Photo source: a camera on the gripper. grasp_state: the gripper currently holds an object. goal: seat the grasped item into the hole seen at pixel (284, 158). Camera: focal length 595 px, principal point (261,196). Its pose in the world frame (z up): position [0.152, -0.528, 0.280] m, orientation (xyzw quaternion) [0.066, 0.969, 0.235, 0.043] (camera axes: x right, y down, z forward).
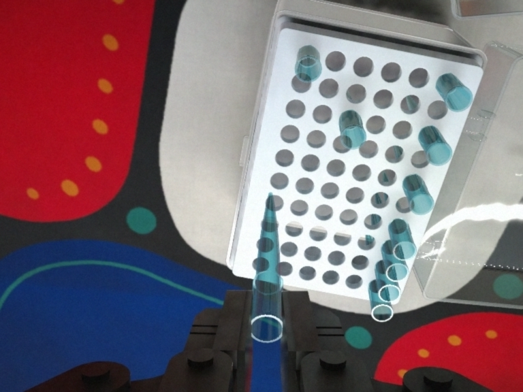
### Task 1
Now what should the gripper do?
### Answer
Move the object 4.4 mm to the right. Then guide it straight in.
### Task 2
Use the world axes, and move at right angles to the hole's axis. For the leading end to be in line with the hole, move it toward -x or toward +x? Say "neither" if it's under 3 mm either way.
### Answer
-x
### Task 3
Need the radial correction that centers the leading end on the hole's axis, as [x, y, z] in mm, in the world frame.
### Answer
[-4.3, 1.0, 0.0]
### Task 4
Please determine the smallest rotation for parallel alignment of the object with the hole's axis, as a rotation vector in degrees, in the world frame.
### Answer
[1, 1, 0]
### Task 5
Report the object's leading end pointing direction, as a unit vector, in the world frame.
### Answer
[0.02, -0.02, -1.00]
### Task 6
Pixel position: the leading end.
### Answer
(270,193)
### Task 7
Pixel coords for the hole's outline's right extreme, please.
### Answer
(294,158)
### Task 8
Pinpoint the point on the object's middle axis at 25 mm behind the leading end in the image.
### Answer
(269,231)
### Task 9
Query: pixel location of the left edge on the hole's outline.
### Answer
(275,157)
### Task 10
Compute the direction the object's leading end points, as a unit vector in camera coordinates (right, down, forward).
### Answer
[0.03, -0.47, 0.88]
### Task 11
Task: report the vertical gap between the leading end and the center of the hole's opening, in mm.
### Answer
32.3 mm
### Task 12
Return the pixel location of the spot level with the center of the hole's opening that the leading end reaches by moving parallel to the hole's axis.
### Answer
(273,157)
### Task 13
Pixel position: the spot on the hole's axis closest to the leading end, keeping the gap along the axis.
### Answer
(283,195)
